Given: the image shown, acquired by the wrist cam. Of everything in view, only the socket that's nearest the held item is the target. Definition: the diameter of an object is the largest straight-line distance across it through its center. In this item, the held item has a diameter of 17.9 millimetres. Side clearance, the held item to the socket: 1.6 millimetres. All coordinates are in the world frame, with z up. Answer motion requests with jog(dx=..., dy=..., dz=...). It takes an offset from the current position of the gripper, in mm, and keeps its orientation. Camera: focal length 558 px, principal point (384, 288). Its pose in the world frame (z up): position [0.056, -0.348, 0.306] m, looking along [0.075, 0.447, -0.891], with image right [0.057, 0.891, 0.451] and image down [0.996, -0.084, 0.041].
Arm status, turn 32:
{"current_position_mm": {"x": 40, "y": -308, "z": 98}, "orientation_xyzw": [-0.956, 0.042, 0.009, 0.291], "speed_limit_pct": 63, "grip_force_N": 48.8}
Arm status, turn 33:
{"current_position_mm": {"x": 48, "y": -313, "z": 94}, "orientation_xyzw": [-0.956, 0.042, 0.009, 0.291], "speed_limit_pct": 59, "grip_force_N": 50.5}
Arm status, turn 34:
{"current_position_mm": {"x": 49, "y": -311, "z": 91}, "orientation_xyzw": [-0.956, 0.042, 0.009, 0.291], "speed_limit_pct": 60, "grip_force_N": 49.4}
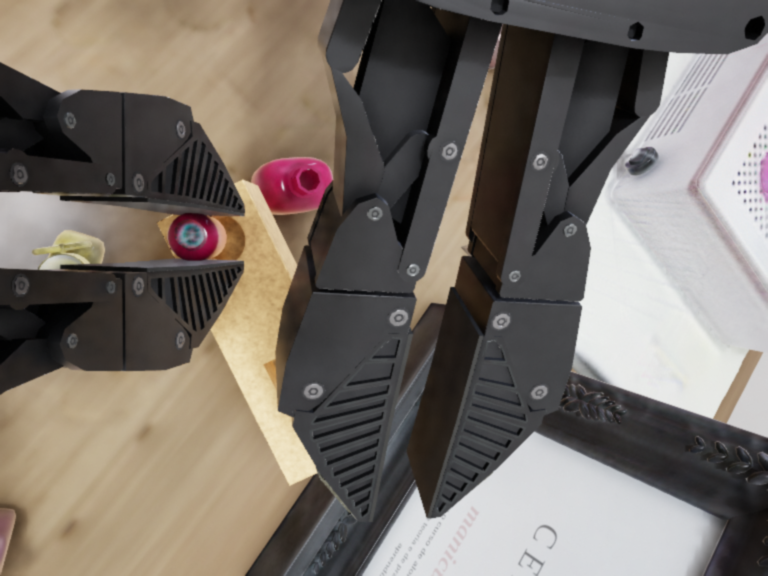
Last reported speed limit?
60%

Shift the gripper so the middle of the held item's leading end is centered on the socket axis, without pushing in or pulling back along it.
jog(dx=1, dy=4, dz=2)

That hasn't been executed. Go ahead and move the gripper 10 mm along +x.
jog(dx=10, dy=0, dz=0)
